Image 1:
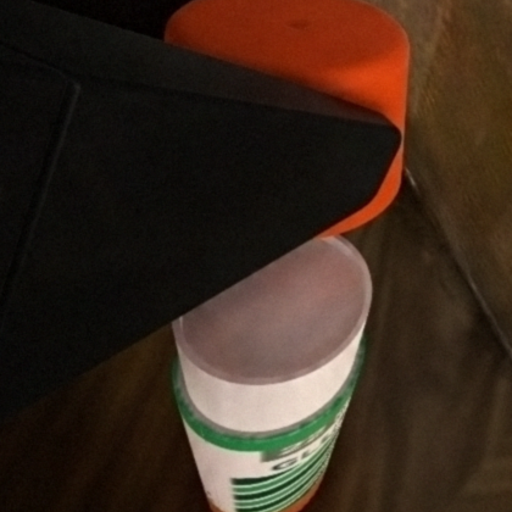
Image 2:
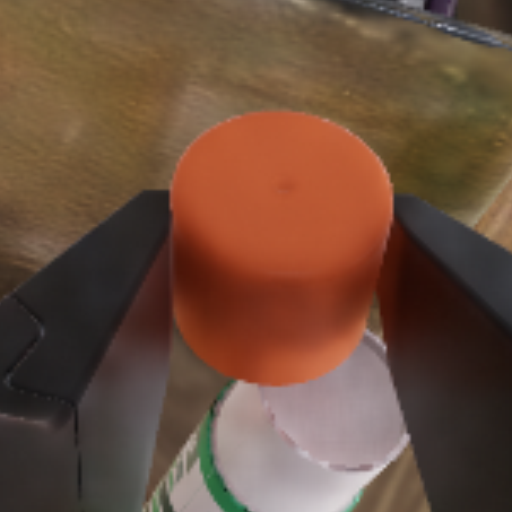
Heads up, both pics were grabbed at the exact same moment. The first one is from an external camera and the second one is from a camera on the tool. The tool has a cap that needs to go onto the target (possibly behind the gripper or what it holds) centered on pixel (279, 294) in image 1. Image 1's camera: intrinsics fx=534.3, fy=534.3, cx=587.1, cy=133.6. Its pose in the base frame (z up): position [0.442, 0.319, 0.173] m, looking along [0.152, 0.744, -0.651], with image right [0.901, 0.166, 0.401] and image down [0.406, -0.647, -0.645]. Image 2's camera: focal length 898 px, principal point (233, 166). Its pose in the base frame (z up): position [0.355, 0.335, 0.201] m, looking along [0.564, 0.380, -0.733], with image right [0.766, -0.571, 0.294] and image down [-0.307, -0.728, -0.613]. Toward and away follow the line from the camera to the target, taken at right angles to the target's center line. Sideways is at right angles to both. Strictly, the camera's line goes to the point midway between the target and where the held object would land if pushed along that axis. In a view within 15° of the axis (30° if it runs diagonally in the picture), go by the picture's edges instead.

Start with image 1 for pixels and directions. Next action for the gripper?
Tilt the cap's upper end 5.2° to the right and 14.7° toward the viewer, pivoting on its lower end. Move the cap 1.8 mm to the left and 14.1 mm toward the viewer. Then push it straight on.
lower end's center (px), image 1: (304, 176)
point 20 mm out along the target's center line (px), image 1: (284, 211)
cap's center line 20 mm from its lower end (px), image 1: (298, 48)
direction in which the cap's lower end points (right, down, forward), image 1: [-0.24, 0.82, 0.52]
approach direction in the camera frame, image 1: [-0.40, 0.65, 0.65]
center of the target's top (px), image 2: (337, 389)
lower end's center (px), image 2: (270, 298)
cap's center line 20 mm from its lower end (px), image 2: (281, 202)
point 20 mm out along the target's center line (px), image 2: (400, 316)
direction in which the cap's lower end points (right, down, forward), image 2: [-0.03, 0.67, 0.75]
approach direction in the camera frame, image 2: [-0.29, 0.61, 0.73]
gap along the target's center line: 7.3 mm
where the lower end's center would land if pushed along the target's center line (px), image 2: (253, 325)
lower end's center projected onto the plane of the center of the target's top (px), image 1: (301, 205)

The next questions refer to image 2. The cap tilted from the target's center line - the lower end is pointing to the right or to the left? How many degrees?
right, 13.7°

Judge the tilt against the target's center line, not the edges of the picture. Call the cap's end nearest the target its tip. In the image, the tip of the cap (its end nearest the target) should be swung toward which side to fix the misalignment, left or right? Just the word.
left
